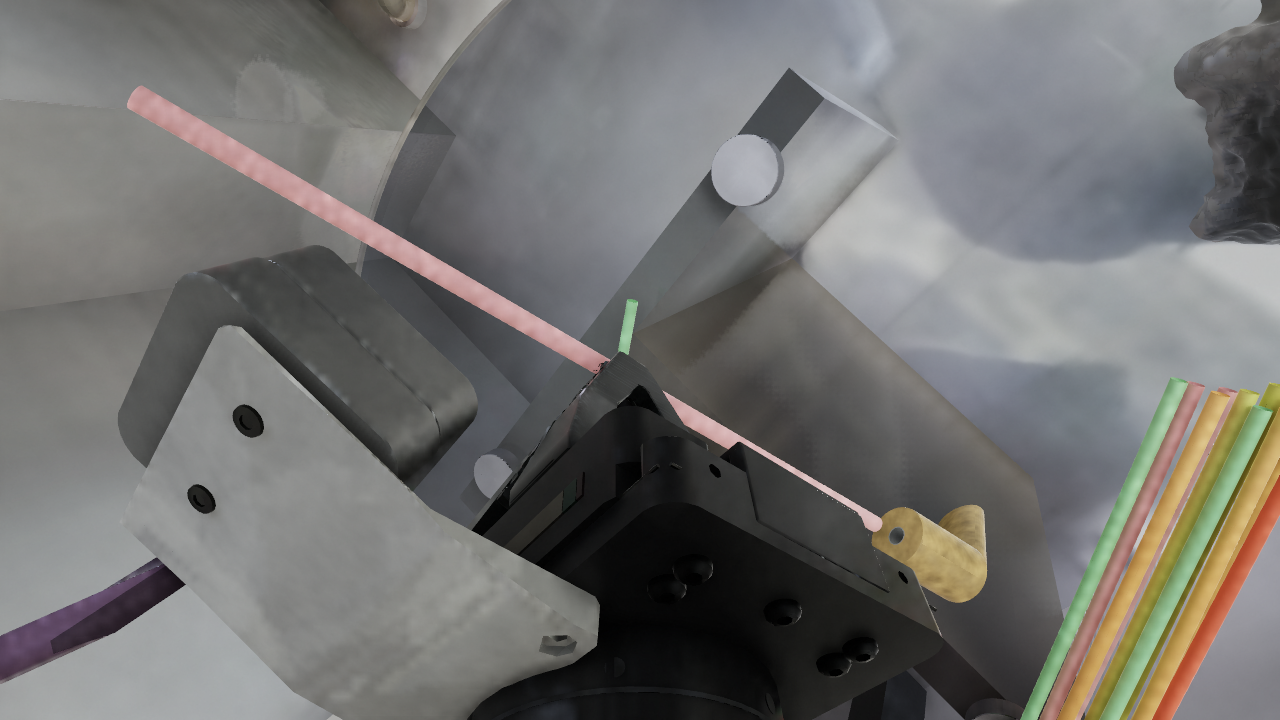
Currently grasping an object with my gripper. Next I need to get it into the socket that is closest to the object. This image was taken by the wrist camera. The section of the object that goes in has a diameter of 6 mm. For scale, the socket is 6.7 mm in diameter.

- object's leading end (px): [875, 524]
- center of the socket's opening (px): [896, 535]
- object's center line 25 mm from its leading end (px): [832, 499]
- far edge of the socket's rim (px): [890, 532]
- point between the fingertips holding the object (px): [620, 377]
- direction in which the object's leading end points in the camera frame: [0.78, 0.47, 0.41]
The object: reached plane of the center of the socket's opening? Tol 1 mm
no
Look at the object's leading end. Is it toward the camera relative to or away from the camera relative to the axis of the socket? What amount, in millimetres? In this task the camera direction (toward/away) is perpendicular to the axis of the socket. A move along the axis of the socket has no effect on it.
1 mm toward
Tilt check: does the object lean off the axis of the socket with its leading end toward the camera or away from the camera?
away
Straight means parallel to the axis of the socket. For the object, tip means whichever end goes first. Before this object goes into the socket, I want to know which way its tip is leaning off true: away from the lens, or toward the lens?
Away from the lens
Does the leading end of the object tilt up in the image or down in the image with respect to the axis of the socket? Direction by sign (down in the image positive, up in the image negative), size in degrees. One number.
-1
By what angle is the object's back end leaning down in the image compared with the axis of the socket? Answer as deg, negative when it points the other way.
1
